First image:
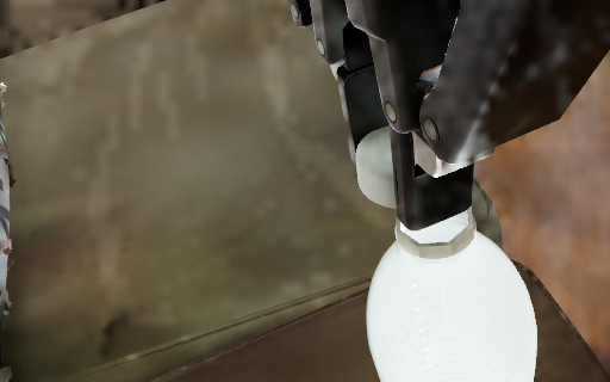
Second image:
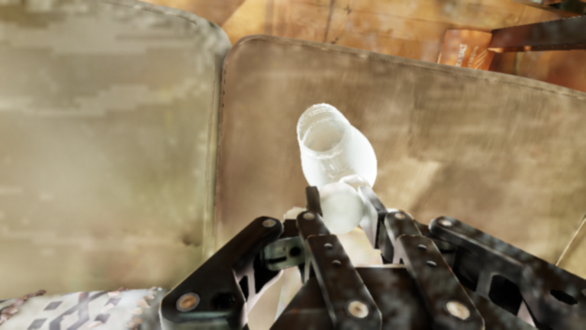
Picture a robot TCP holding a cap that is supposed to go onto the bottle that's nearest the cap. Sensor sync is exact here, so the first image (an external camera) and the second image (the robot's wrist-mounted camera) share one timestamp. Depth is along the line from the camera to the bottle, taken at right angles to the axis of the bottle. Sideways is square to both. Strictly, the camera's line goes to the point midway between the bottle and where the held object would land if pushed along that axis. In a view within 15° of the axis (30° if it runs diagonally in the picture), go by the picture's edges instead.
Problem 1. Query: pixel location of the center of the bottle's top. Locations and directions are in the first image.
(433, 217)
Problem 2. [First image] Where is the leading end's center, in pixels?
(404, 177)
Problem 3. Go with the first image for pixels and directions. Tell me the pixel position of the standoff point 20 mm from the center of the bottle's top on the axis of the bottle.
(426, 169)
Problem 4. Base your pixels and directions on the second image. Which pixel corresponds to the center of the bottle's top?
(354, 196)
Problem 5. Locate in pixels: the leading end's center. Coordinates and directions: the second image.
(336, 204)
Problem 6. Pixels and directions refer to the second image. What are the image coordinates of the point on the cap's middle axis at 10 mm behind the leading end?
(339, 210)
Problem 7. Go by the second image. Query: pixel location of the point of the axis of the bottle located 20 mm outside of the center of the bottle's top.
(362, 212)
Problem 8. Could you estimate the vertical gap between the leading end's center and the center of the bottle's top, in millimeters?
7.7
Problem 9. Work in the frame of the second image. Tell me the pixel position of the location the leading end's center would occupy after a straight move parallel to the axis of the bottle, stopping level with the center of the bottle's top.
(334, 198)
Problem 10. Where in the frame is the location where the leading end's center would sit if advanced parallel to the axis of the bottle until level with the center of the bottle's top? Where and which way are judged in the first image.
(407, 195)
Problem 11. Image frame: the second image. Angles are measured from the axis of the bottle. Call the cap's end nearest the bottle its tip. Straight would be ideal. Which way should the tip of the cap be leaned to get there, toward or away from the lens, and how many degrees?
Toward the lens, 6°
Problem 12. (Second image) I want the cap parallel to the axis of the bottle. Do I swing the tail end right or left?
Left
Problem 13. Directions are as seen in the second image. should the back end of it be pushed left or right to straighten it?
left
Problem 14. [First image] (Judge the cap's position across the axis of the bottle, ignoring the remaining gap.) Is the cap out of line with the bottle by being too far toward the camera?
No
